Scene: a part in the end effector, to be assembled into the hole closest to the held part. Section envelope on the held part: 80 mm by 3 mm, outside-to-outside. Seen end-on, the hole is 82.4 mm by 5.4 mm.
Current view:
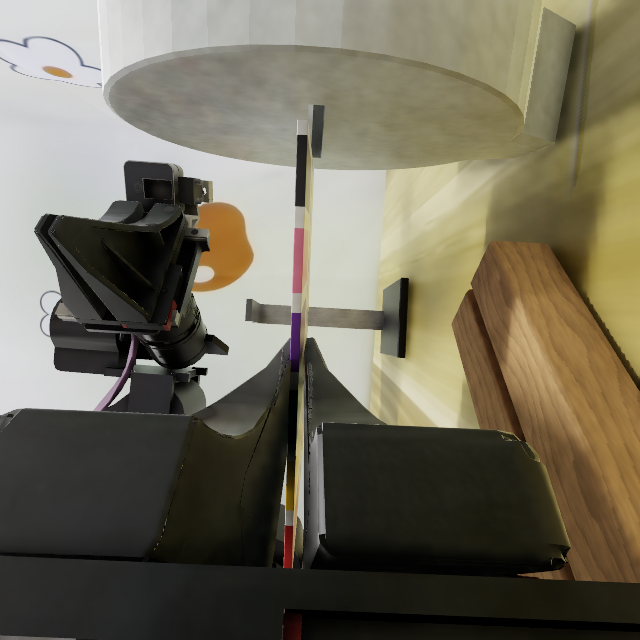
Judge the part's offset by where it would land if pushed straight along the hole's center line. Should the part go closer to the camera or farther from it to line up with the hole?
Farther
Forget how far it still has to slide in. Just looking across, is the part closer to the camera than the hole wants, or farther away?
closer
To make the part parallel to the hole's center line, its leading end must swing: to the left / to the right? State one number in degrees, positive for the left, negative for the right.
-1
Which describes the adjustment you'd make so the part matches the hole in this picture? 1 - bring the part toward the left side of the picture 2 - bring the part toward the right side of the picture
2
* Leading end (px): [308, 151]
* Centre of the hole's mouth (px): [316, 138]
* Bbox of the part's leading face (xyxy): [297, 119, 314, 170]
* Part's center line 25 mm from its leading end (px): [305, 220]
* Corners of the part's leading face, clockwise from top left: [297, 119], [308, 119], [314, 170], [307, 170]
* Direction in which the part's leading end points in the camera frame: [0.05, -0.98, -0.21]
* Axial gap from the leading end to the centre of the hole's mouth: 0.9 cm
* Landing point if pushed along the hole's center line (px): [309, 125]
